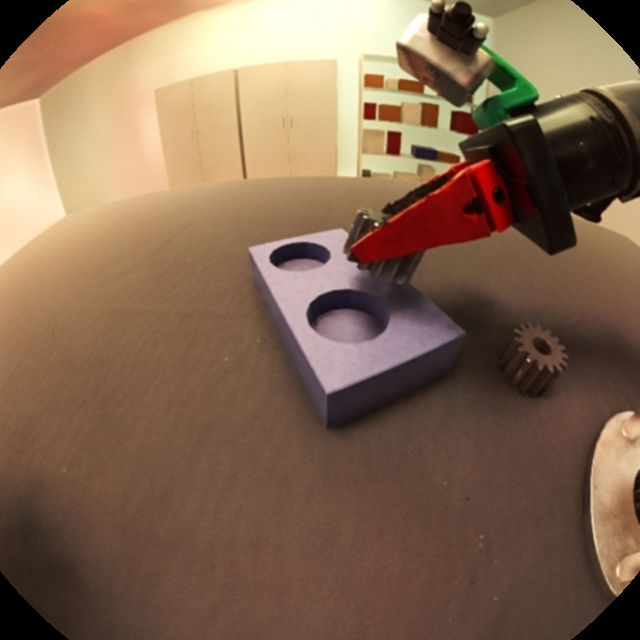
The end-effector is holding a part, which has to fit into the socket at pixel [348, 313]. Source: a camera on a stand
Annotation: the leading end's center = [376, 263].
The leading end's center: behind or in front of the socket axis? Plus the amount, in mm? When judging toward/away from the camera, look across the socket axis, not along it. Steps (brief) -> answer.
Leading end at [376, 263], socket at [348, 313]
Gap along the axis ≈ 16.1 mm
Pushed straight in, it lands at [374, 286]
Its miss has a component of 29.3 px away from the viewer
Scale that way ≈ 1.07 px/mm
Offset = 29.3 / 1.07 = 27.4 mm
So: behind, 27.4 mm
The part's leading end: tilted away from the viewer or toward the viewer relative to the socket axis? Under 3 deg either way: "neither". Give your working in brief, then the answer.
Leading end at [376, 263]
10 mm back along its center line: [384, 247]
If it were straight, that would be at [378, 247]
The difference has a component of 0.9 px away from the viewer
At about 0.79 px/mm, that's 0.9 / 0.79 = 1.1 mm
Its upper end leans asin(1.1 / 10) = 6° that way, so its leading end points toward the viewer
So: toward
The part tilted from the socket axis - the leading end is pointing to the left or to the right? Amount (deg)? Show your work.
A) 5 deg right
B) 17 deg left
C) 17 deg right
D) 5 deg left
Leading end at [376, 263]
10 mm back along its center line: [384, 247]
If it were straight, that would be at [378, 247]
The difference has a component of 5.5 px to the right
At about 1.81 px/mm, that's 5.5 / 1.81 = 3.0 mm
Its upper end leans asin(3.0 / 10) = 17° that way, so its leading end points to the left
So: B
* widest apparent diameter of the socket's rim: 83 px
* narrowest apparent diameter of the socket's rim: 54 px
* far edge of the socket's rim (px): [351, 289]
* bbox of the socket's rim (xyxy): [306, 289, 389, 343]
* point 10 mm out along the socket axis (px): [349, 298]
